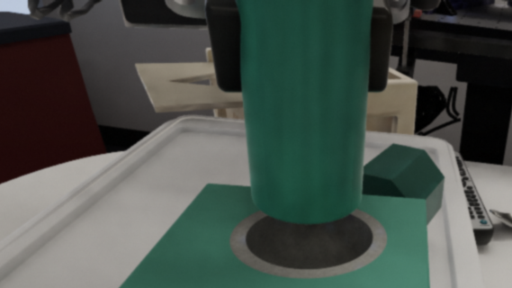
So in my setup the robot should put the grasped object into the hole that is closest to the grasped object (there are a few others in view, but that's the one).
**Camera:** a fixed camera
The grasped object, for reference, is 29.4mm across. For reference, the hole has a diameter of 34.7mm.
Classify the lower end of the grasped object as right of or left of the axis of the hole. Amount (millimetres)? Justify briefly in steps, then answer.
Lower end at x=308, y=195, hole at x=311, y=235
Gap along the axis ≈ 10.8 mm
Pushed straight in, it lands at x=309, y=229
Its miss has a component of 1.5 px left
Scale that way ≈ 3.62 px/mm
Offset = 1.5 / 3.62 = 0.4 mm
Final answer: left, 0.4 mm
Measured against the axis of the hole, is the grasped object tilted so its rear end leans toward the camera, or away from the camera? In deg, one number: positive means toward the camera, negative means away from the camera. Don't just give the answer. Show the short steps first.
If it were straight, the grasped object would be seen about 65° from end-on
It's seen about 59° from end-on
Its rear end leans 65 - 59 = 6° toward the camera, so its lower end points away from the camera
Final answer: 6
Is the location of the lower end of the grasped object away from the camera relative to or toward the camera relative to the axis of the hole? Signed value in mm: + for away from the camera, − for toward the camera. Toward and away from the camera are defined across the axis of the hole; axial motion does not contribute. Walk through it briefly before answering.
Lower end at x=308, y=195, hole at x=311, y=235
Gap along the axis ≈ 10.8 mm
Pushed straight in, it lands at x=309, y=229
Its miss has a component of 5.5 px away from the camera
Scale that way ≈ 1.73 px/mm
Offset = 5.5 / 1.73 = 3.2 mm
Final answer: 3.2
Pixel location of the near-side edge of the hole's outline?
x=312, y=269
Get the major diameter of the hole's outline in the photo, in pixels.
127 px
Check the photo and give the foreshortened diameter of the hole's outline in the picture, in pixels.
62 px
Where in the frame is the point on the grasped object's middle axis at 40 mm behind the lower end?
x=305, y=43
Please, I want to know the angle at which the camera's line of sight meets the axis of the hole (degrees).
60°
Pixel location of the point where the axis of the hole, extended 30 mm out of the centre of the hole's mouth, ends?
x=307, y=131
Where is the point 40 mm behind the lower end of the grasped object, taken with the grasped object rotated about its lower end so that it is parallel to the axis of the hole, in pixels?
x=301, y=39
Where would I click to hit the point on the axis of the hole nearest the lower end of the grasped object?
x=309, y=200
